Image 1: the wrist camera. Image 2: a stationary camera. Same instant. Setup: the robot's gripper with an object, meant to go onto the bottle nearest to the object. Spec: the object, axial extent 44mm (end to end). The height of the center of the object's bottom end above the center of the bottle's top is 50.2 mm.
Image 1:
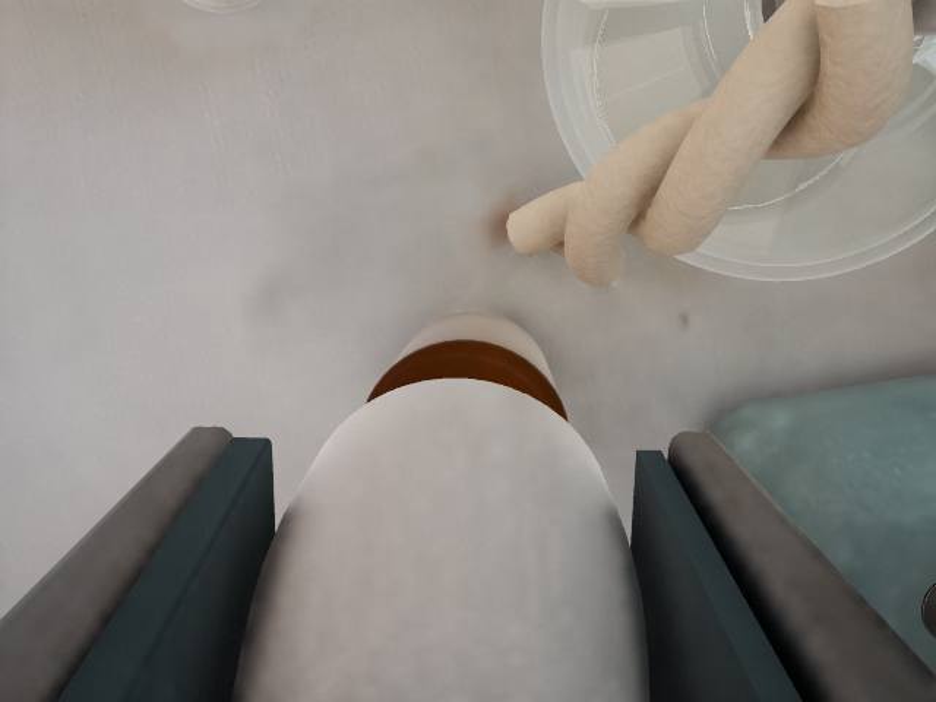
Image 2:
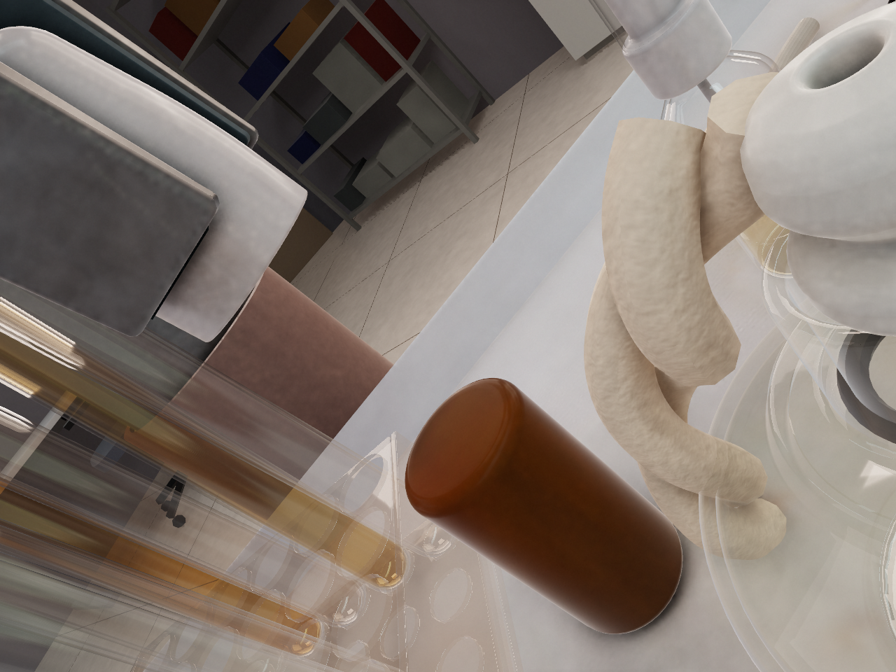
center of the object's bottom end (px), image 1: [456, 528]
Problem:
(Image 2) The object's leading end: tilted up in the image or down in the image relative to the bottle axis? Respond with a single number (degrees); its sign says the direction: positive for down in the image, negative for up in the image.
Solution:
-6
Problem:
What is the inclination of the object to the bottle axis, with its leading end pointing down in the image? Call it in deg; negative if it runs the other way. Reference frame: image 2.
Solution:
-6
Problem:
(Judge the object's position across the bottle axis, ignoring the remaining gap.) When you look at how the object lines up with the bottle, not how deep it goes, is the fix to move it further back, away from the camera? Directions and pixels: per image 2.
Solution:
Yes
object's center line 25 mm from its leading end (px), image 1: [444, 671]
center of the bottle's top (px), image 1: [465, 450]
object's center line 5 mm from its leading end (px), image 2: [230, 248]
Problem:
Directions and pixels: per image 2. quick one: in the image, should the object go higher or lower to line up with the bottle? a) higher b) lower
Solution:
b
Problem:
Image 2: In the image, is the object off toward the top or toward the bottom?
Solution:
Top
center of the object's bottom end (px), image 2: [257, 266]
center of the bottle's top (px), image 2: [453, 438]
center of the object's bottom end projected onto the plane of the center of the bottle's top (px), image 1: [464, 426]
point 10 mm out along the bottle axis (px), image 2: [417, 411]
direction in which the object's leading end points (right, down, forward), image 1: [0.02, -0.22, 0.97]
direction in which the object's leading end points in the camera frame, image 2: [0.77, 0.51, 0.38]
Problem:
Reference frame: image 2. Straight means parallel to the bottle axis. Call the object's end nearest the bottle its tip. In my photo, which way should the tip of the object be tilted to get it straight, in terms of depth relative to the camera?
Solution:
Away from the camera
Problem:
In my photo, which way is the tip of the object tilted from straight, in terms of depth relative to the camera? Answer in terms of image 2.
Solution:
Toward the camera
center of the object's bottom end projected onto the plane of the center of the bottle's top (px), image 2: [466, 426]
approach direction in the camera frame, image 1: [0.01, -0.12, 0.99]
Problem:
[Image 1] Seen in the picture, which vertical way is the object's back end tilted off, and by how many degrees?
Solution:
Down, 6°
